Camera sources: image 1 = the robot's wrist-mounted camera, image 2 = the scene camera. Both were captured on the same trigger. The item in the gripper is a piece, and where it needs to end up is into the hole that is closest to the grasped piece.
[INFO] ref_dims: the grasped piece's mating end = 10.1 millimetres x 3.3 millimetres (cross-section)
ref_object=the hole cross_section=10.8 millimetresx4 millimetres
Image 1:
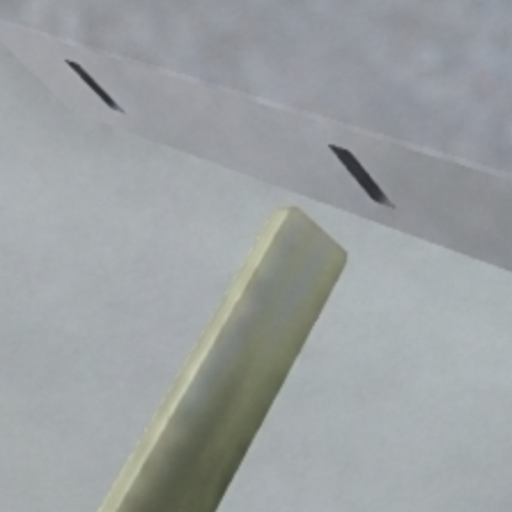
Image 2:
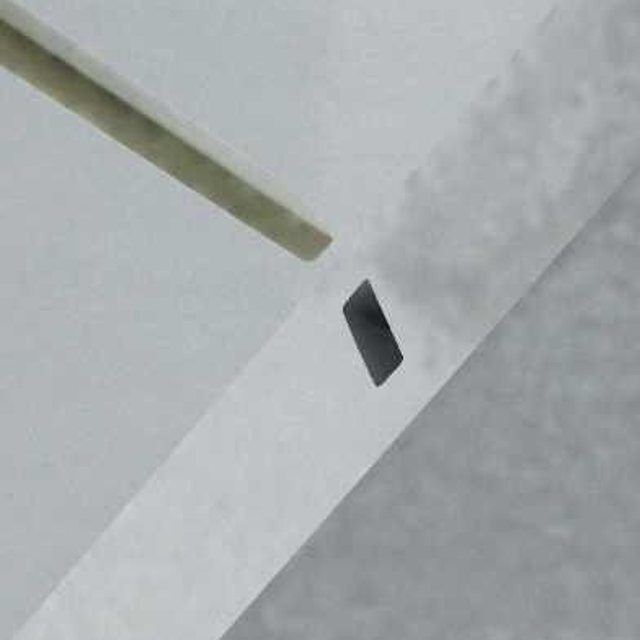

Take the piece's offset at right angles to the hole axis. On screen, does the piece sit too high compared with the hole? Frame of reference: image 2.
Yes
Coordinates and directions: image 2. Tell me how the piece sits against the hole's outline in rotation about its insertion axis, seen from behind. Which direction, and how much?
Counterclockwise, 11 degrees
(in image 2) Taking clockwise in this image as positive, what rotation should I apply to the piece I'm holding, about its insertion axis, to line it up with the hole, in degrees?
+11°
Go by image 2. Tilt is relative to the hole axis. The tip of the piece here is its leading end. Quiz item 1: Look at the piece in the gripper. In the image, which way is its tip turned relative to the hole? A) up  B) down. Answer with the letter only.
B
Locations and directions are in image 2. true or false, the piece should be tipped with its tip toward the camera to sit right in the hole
true
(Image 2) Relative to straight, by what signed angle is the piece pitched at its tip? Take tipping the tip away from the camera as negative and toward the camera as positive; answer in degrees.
-5°
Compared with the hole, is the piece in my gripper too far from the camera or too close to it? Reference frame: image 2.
It's too far from the camera.
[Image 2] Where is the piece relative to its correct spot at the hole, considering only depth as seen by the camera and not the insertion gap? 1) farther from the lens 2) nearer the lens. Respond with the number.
1
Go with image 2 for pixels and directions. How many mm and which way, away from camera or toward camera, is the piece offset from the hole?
2 mm away from the camera.
